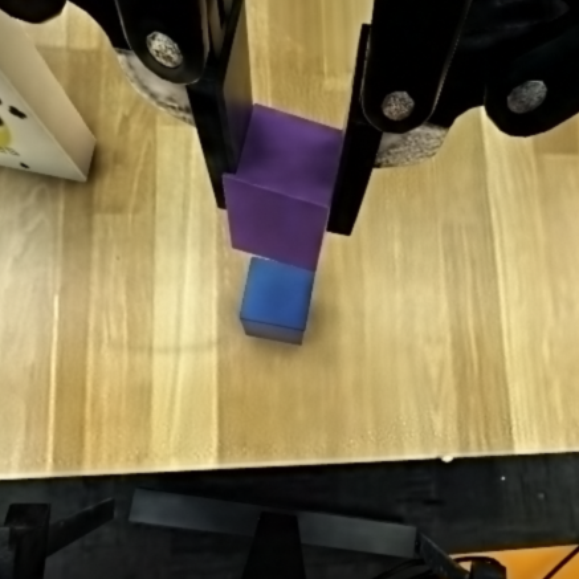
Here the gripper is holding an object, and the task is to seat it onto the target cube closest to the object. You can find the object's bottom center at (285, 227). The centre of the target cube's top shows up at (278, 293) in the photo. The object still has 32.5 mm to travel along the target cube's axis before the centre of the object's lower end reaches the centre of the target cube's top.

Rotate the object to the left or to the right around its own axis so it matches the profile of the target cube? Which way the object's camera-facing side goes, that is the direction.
right
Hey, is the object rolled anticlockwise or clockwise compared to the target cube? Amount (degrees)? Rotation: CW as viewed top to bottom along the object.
clockwise, 6°
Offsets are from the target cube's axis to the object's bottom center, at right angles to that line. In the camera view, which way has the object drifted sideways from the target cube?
To the right
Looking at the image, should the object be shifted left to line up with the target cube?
Yes
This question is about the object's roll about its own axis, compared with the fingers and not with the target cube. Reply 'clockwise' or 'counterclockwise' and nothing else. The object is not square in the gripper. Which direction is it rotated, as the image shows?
clockwise
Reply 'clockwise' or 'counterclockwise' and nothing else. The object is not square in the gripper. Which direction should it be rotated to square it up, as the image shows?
counterclockwise
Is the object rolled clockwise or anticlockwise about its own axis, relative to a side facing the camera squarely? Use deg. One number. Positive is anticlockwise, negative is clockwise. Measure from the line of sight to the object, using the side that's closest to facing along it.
-12
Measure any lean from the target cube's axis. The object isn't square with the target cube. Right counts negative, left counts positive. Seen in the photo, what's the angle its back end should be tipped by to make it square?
2°
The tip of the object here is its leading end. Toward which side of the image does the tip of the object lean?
Left
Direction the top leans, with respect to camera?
Away from the camera.
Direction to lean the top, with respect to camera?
Toward the camera.
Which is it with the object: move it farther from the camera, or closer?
Move it closer to the camera, 8.3 mm.
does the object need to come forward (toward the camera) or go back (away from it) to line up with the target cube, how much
forward, 8.3 mm
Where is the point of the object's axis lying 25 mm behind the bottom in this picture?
(290, 153)
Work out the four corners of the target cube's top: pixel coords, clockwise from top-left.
(251, 255), (316, 268), (305, 331), (238, 318)
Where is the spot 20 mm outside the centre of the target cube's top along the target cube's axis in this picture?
(277, 271)
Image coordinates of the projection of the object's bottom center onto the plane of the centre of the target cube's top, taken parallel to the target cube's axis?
(284, 272)
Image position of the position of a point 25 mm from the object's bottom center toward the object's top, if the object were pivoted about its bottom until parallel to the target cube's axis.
(286, 171)
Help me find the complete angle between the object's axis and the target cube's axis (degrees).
12°
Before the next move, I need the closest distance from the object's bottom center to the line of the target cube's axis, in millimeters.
8.7 mm
